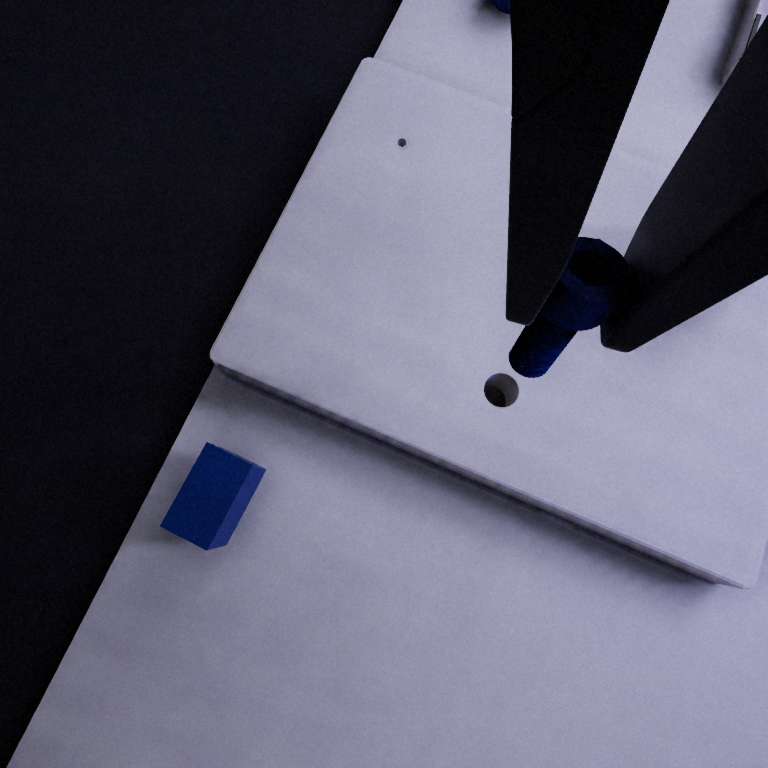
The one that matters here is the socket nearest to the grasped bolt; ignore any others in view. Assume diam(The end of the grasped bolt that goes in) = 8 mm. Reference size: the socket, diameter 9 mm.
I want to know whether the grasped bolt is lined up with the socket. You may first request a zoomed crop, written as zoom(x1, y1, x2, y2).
zoom(430, 250, 660, 480)
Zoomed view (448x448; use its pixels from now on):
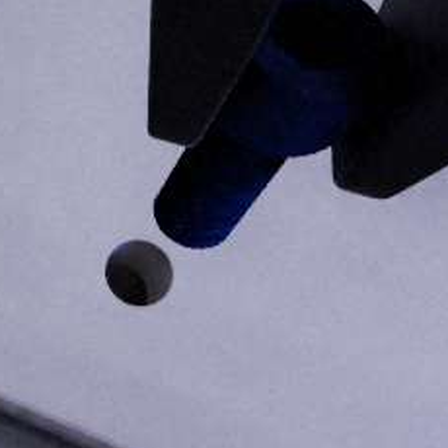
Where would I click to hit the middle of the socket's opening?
[138, 272]
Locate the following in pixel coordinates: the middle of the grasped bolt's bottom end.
[191, 217]
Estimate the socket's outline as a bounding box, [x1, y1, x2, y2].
[105, 240, 172, 305]
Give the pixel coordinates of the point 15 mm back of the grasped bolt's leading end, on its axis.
[248, 133]
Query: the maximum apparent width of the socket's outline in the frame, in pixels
67 px
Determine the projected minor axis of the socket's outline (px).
63 px
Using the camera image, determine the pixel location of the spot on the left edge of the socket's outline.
[105, 272]
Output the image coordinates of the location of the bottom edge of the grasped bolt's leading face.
[197, 253]
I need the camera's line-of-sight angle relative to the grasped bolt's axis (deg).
36.2°
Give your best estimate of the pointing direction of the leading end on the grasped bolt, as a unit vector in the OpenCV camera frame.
[-0.10, 0.46, 0.88]
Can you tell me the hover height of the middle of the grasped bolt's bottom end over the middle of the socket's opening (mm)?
35.9 mm
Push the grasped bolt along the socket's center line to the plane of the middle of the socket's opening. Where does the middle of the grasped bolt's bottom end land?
[116, 286]
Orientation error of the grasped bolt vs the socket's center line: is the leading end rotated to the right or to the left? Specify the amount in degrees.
Left, 4.8°
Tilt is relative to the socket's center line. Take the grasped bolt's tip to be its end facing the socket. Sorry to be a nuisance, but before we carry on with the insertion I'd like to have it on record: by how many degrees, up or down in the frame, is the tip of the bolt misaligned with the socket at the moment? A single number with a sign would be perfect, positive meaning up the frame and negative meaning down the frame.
-14.7°
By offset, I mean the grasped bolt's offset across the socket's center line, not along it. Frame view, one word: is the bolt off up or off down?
down
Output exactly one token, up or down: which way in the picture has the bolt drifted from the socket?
down
